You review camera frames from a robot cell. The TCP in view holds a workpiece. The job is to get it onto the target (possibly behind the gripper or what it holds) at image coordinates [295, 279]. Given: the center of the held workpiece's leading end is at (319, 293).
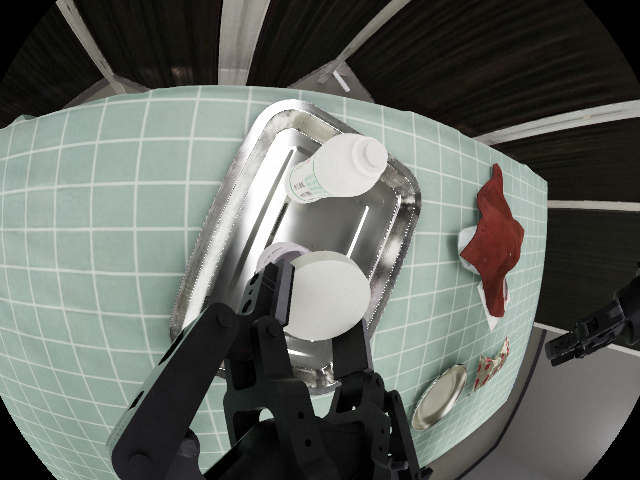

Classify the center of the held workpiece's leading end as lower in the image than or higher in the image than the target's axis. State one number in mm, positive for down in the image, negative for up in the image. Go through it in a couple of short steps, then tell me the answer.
Leading end at (319, 293), target at (295, 279)
Gap along the axis ≈ 38.8 mm
Pushed straight on, it lands at (299, 277)
Its miss has a component of 1.6 px up in the image
Scale that way ≈ 1.37 px/mm
Offset = 1.6 / 1.37 = 1.2 mm
=> -1.2
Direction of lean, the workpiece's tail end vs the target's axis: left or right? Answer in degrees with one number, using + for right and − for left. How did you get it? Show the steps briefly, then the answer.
Leading end at (319, 293)
10 mm back along its center line: (323, 303)
If it were straight, that would be at (326, 298)
The difference has a component of 2.6 px left
At about 1.77 px/mm, that's 2.6 / 1.77 = 1.5 mm
Its tail end leans asin(1.5 / 10) = 9° that way, so its leading end points right
=> -9
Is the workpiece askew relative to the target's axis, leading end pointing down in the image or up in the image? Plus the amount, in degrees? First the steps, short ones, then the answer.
Leading end at (319, 293)
10 mm back along its center line: (323, 303)
If it were straight, that would be at (326, 298)
The difference has a component of 5.2 px down in the image
At about 1.78 px/mm, that's 5.2 / 1.78 = 2.9 mm
Its tail end leans asin(2.9 / 10) = 17° that way, so its leading end points up in the image
=> 17° up
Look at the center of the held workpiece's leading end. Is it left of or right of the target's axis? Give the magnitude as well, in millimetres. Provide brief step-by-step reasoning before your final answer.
Leading end at (319, 293), target at (295, 279)
Gap along the axis ≈ 38.8 mm
Pushed straight on, it lands at (299, 277)
Its miss has a component of 3.4 px right
Scale that way ≈ 1.36 px/mm
Offset = 3.4 / 1.36 = 2.5 mm
=> 2.5 mm right
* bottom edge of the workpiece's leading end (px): (316, 328)
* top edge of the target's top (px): (295, 247)
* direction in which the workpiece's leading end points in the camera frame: [-0.21, -0.37, 0.90]
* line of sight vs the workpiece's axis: 37°
